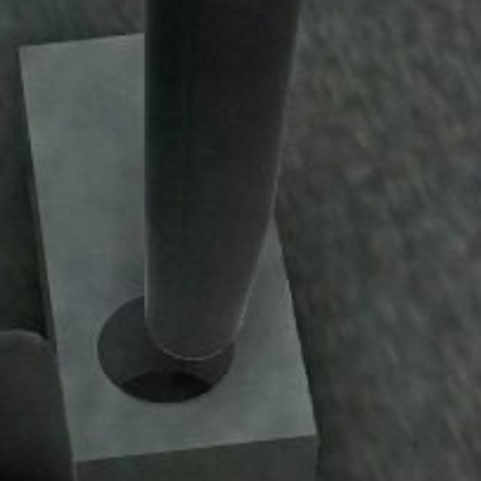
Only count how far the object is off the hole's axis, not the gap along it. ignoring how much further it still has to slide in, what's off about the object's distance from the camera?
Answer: it's too far
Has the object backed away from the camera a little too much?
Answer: Yes
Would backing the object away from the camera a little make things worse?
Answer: Yes
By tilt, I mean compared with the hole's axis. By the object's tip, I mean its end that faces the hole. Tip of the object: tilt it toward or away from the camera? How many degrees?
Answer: Toward, 6°
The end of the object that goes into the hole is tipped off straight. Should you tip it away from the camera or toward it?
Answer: toward
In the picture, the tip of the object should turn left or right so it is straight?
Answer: right
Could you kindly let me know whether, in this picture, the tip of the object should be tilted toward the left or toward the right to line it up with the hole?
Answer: The tip should be tilted toward the right.
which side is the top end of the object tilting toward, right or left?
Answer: right
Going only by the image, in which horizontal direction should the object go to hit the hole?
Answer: Leftward
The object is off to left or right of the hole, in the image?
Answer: Right
